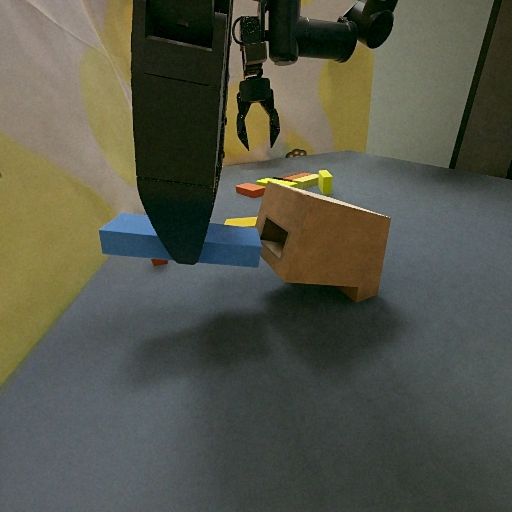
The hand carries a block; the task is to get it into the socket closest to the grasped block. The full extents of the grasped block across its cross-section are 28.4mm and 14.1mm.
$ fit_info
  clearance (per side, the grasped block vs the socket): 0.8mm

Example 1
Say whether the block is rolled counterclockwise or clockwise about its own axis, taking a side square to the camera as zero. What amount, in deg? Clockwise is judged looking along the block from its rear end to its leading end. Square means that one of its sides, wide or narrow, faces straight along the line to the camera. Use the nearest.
25° clockwise

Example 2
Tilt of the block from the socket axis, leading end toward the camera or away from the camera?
toward

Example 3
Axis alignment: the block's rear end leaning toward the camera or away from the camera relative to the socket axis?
away

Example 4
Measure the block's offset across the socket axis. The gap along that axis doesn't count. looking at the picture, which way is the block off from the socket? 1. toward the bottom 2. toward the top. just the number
1

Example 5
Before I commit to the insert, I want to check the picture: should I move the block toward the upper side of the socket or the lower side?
Move it toward the upper side in the picture.

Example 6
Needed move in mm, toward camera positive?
4.9 mm

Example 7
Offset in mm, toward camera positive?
-4.9 mm

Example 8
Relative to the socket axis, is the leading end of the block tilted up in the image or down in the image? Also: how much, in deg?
2° up

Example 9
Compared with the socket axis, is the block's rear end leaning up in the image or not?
no

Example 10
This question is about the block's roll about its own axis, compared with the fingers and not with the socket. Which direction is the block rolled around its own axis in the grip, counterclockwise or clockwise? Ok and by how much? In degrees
1° clockwise
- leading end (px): (258, 246)
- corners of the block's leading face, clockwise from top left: (257, 227), (262, 246), (258, 268), (254, 247)
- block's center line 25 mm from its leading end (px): (217, 242)
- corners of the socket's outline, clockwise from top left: (266, 217), (288, 232), (279, 258), (259, 239)
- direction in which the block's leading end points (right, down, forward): [0.98, 0.09, 0.15]
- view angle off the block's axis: 81°
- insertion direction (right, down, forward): [0.89, 0.10, 0.44]
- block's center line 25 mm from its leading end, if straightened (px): (218, 241)
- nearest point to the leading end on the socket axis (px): (263, 234)
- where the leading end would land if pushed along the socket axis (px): (266, 248)
